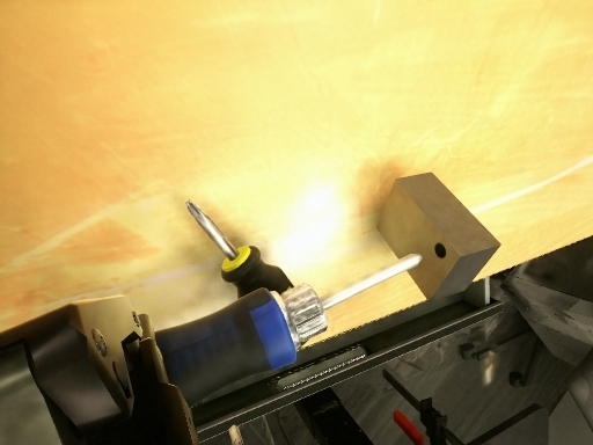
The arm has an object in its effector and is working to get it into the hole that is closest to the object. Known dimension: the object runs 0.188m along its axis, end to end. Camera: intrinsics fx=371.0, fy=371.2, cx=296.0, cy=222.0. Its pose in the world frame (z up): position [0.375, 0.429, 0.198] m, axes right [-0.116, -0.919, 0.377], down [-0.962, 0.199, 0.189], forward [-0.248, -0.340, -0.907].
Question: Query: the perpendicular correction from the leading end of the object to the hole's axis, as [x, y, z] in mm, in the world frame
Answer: [1.6, 0.0, 2.8]
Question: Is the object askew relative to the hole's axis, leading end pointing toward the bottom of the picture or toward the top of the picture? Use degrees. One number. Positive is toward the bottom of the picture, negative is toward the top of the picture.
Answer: -8
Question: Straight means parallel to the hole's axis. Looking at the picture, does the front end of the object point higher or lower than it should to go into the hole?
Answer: higher
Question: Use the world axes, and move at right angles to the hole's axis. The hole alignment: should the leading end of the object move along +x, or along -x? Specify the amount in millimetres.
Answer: 2 mm +x
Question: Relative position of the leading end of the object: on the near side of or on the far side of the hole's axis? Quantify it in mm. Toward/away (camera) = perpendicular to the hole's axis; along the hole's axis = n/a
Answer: 3 mm to the far side
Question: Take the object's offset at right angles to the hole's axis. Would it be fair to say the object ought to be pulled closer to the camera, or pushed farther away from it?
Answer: pulled
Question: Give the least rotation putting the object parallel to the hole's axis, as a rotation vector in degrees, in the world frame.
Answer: [3, 0, -10]
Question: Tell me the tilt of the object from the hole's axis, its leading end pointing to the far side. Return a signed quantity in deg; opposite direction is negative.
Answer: -8
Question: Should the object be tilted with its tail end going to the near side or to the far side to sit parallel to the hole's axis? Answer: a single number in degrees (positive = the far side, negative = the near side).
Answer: -8
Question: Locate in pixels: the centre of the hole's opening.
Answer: (440, 250)
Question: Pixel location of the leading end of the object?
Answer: (420, 256)
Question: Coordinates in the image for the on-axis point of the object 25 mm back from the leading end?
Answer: (377, 276)
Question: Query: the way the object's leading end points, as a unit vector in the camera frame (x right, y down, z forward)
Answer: [0.90, -0.35, 0.24]
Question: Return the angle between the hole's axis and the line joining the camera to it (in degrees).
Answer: 51
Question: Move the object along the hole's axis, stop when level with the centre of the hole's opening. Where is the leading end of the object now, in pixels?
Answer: (436, 252)
